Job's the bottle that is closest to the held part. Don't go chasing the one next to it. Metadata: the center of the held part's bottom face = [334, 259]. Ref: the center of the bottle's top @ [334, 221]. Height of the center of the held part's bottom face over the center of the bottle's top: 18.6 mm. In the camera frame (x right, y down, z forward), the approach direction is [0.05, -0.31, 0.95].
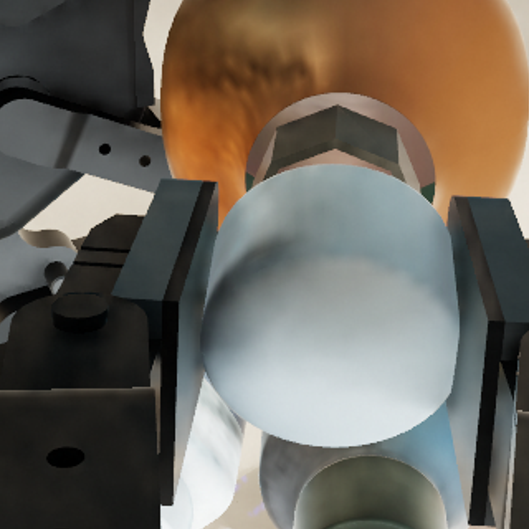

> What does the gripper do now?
Tilt the held part's tail end 12 degrees toward the camera, pivoting on its leading end. Move the held part 3.5 mm away from the camera. Then push it straight on.
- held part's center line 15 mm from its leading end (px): [331, 343]
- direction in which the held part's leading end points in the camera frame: [0.04, -0.50, 0.86]
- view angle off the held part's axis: 39 degrees
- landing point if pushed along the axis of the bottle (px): [336, 198]
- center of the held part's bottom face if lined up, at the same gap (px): [331, 285]
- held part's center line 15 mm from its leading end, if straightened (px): [331, 320]
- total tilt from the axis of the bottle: 12 degrees
